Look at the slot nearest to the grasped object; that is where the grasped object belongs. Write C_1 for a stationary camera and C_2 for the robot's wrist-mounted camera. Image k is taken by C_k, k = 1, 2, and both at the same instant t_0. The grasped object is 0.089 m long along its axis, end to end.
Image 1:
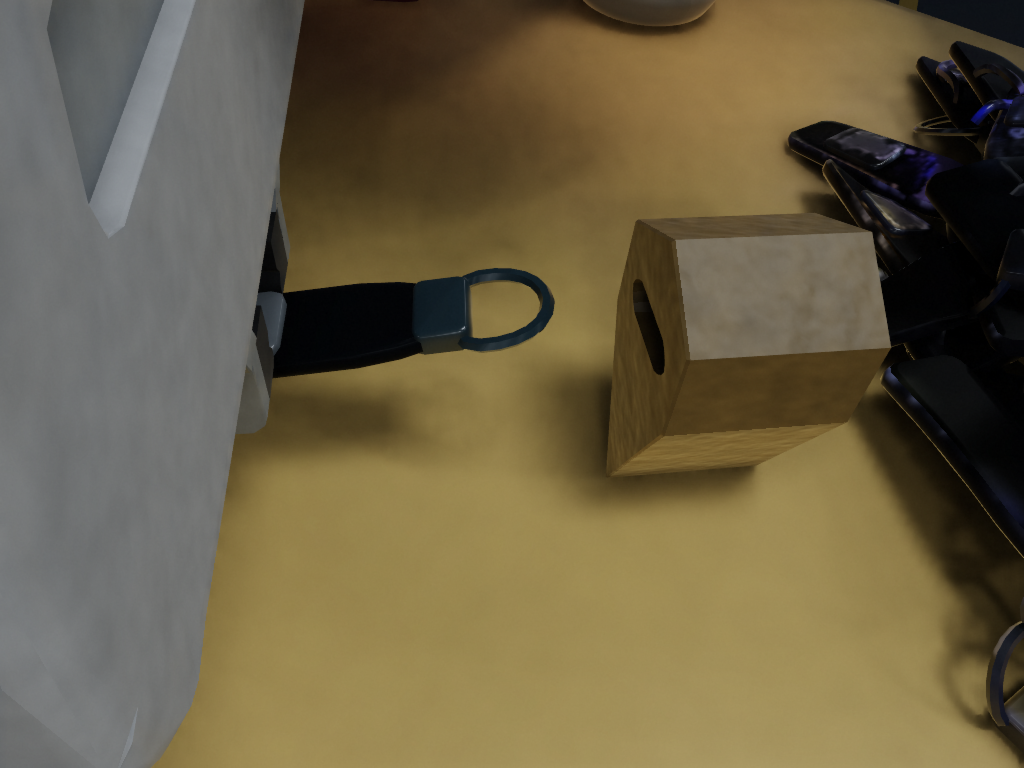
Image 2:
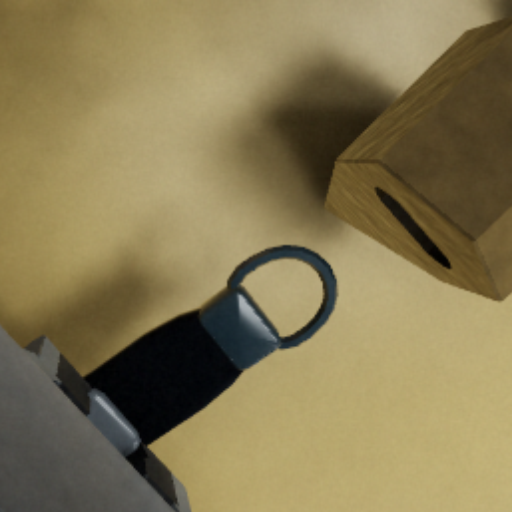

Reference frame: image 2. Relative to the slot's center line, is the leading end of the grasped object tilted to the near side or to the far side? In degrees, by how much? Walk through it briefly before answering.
If it were straight, the grasped object would be seen about 82° from end-on
It's seen about 91° from end-on
Its tail end leans 91 - 82 = 9° to the far side, so its leading end points to the near side
=> near side, 9 deg
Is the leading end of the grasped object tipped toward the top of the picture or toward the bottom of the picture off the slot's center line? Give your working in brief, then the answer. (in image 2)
Leading end at [329, 264]
50 mm back along its center line: [127, 403]
If it were straight, that would be at [145, 444]
The difference has a component of 43.9 px toward the top of the picture
At about 4.98 px/mm, that's 43.9 / 4.98 = 8.8 mm
Its tail end leans asin(8.8 / 50) = 10° that way, so its leading end points toward the bottom of the picture
=> down
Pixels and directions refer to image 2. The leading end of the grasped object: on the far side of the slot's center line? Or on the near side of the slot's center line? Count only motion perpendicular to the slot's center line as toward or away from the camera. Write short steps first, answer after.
Image 2: leading end at [329, 264], slot at [413, 228]
Image 1: leading end at [554, 301], slot at [648, 325]
Let g be the gap along the axis, d the offset away from image 2's camera, and s the offset downward in image 2
s ≈ -6.2 mm
In image 2 it looks 15.1 mm out along the axis: 0.97 g + 0.25 d + 0.01 s = 15.1
In image 1 it looks -5.5 mm across the axis (down is positive): 0.91 d + 0.42 s = -5.5
Solving: g = 16.5 mm, d = -3.2 mm
=> near side
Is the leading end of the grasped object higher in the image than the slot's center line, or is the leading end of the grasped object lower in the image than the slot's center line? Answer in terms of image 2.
higher
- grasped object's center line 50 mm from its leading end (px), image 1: [294, 332]
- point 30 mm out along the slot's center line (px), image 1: [488, 334]
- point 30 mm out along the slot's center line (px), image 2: [301, 337]
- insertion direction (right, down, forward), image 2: [0.71, -0.70, -0.06]
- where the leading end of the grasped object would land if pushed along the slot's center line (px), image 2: [392, 203]
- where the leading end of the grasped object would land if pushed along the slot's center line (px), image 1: [639, 296]
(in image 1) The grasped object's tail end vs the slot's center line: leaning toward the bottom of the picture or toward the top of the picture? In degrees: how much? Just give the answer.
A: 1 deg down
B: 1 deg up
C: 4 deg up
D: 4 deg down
D
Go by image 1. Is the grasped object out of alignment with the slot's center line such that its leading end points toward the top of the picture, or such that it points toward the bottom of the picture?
up
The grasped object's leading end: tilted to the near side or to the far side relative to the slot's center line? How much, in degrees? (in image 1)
near side, 13 deg
